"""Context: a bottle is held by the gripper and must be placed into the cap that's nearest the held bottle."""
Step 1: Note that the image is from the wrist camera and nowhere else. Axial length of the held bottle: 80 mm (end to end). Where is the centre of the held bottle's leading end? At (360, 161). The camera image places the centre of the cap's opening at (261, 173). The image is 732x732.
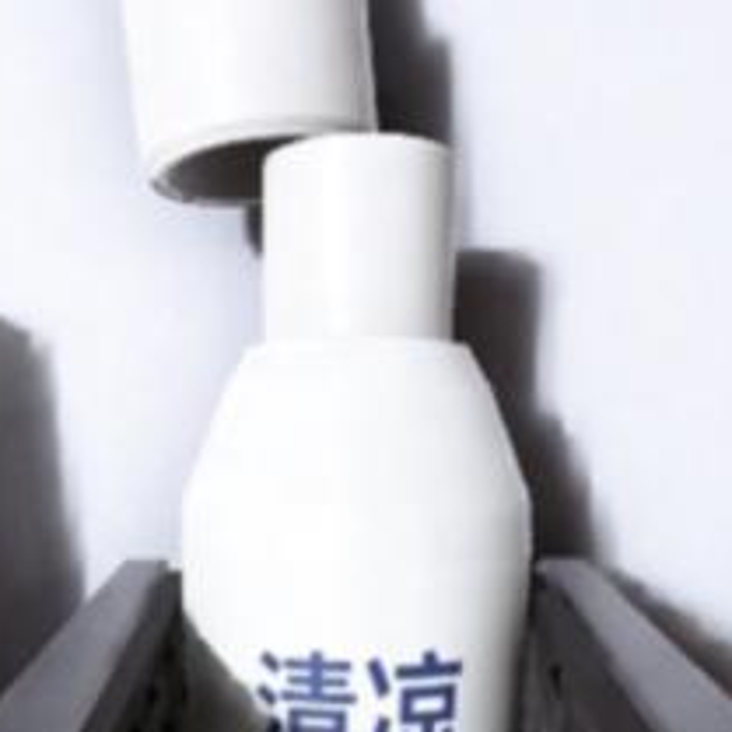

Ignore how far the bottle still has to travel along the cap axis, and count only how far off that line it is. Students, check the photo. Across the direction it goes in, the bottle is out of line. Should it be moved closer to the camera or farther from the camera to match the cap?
Farther
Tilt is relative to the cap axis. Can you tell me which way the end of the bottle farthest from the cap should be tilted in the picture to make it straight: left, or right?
Right
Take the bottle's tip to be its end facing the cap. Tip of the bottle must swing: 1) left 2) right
1
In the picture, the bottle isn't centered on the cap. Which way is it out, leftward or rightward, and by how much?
Rightward, 8 mm
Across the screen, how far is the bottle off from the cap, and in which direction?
8 mm to the right
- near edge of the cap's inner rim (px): (253, 141)
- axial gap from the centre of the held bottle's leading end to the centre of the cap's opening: 0.1 cm
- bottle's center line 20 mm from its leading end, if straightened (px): (381, 443)
